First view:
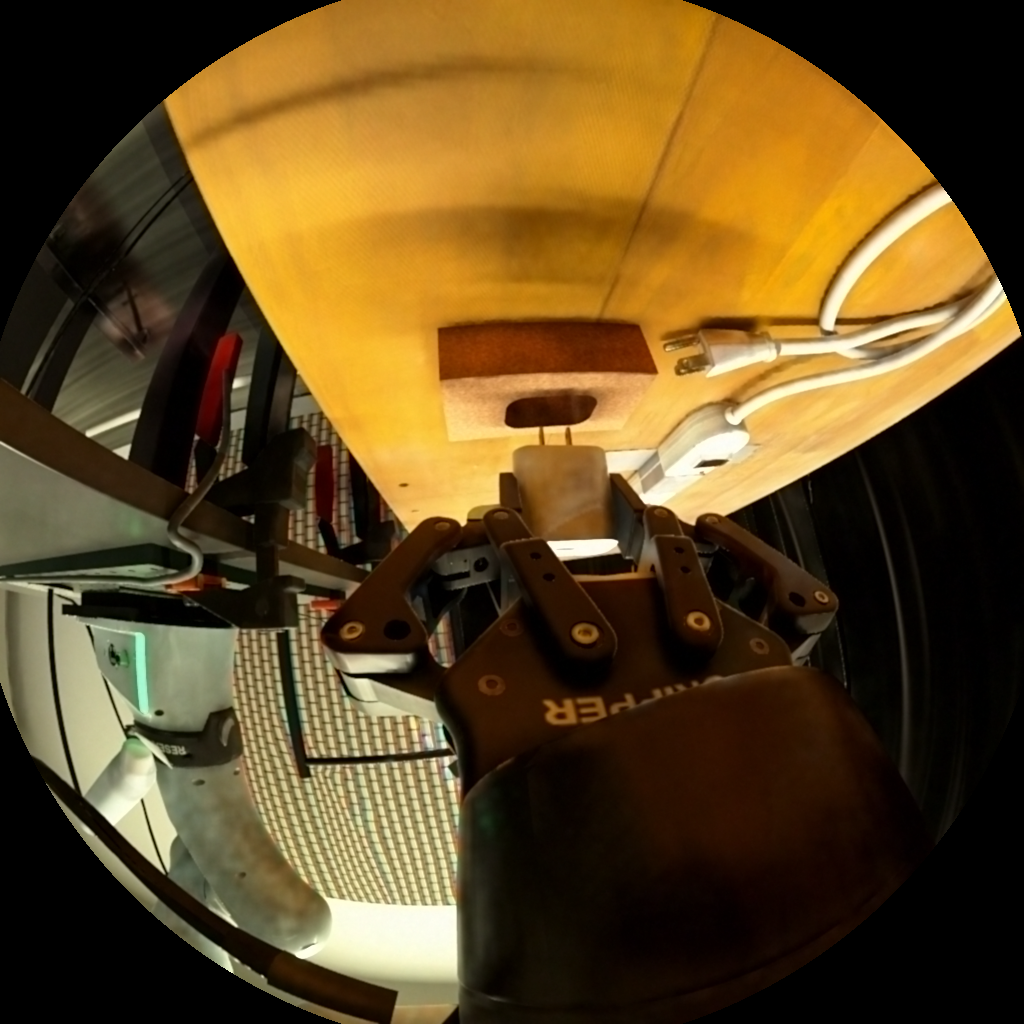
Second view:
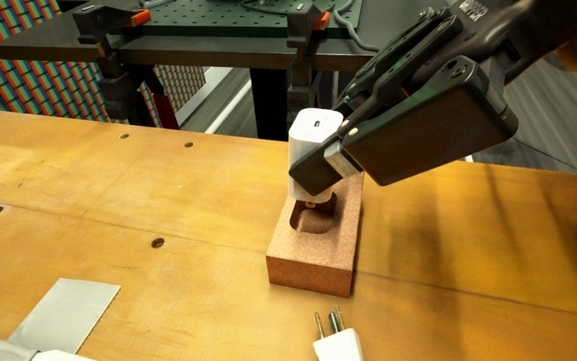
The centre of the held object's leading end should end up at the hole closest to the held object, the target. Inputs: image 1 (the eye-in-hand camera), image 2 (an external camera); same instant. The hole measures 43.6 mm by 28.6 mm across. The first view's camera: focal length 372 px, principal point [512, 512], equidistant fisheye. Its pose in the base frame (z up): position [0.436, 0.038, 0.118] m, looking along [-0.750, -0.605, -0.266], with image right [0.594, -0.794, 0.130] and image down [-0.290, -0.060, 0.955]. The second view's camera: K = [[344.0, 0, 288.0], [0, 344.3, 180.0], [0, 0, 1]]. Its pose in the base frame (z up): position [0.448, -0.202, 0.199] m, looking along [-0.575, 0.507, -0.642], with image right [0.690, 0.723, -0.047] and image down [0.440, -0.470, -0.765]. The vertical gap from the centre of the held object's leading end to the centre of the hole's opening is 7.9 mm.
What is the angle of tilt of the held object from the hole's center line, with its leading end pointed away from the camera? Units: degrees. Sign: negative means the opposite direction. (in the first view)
+4

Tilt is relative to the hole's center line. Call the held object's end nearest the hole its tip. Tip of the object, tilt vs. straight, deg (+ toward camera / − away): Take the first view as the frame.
-4°

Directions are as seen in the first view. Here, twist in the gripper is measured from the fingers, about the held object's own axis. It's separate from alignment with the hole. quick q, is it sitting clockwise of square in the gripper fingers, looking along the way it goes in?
yes

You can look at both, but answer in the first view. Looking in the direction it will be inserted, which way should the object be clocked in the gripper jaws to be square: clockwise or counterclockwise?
Counterclockwise
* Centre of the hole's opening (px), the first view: [550, 412]
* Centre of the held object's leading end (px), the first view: [554, 428]
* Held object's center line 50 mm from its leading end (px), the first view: [564, 531]
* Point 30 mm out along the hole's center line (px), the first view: [562, 470]
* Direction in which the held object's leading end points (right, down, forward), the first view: [-0.04, -0.95, 0.31]
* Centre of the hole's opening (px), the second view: [314, 209]
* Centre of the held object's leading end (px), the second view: [311, 201]
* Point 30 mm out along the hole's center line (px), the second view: [314, 175]
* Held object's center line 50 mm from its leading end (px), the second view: [316, 135]
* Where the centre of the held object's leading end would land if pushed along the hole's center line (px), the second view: [311, 209]
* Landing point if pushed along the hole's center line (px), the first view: [551, 414]

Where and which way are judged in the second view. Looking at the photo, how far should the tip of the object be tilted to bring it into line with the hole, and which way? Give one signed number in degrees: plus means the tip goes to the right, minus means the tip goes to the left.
3°

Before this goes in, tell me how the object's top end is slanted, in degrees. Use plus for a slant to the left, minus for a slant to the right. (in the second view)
-3°
